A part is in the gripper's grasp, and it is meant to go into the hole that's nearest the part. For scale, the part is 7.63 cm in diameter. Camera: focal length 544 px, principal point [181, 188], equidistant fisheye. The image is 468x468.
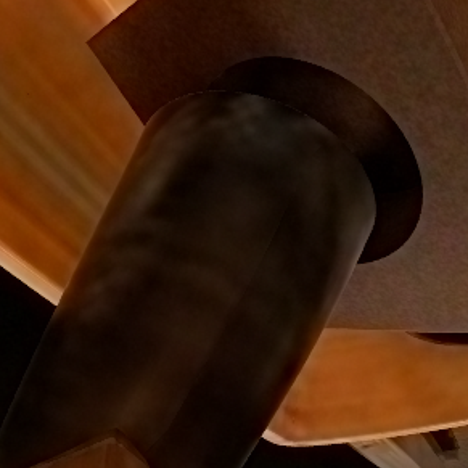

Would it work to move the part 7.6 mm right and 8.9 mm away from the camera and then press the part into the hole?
Not yet. That move goes the wrong way. Swing the part's back end 13° left, pivoting on its leading end. Move the part 7.6 mm right and 8.9 mm towards the camera. Then push it straight in.
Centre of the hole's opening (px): [301, 171]
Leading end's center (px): [252, 189]
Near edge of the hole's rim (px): [368, 93]
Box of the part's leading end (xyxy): [141, 89, 375, 264]
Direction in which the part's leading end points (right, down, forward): [0.42, -0.71, 0.56]
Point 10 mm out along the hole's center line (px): [284, 191]
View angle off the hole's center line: 48°
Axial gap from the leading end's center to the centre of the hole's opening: 10.4 mm
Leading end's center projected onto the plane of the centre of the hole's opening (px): [270, 169]
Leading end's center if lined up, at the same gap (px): [284, 191]
